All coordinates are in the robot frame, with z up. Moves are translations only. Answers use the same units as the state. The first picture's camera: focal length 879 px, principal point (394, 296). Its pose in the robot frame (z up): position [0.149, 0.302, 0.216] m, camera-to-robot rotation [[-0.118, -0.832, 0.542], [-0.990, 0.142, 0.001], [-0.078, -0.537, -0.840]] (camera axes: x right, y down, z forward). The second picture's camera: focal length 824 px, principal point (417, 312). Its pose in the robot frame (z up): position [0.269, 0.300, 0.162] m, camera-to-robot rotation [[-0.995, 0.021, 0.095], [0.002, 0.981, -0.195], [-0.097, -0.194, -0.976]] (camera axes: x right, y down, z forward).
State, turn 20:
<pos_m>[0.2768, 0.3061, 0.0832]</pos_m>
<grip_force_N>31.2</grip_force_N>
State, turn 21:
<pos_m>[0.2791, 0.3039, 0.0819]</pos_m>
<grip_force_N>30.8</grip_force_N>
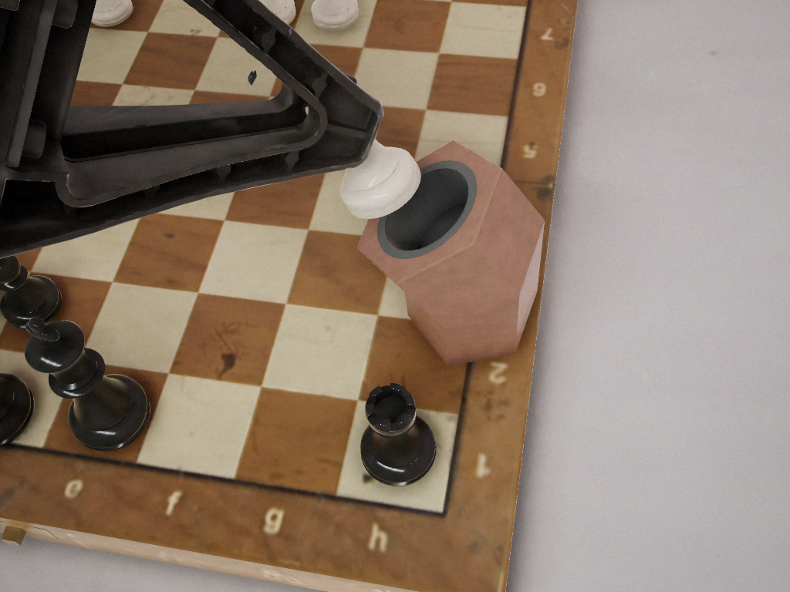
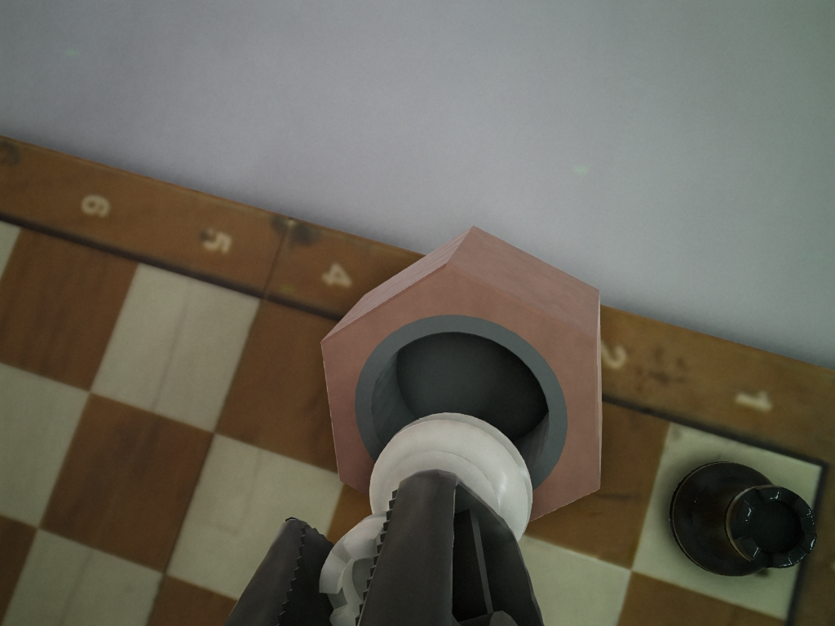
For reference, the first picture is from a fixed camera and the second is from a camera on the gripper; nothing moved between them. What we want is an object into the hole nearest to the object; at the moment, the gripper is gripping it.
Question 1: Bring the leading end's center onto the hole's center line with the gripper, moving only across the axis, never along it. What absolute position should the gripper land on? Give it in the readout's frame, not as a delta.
[0.2807, 0.3009, 0.0833]

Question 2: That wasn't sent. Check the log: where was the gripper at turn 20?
[0.2768, 0.3061, 0.0832]
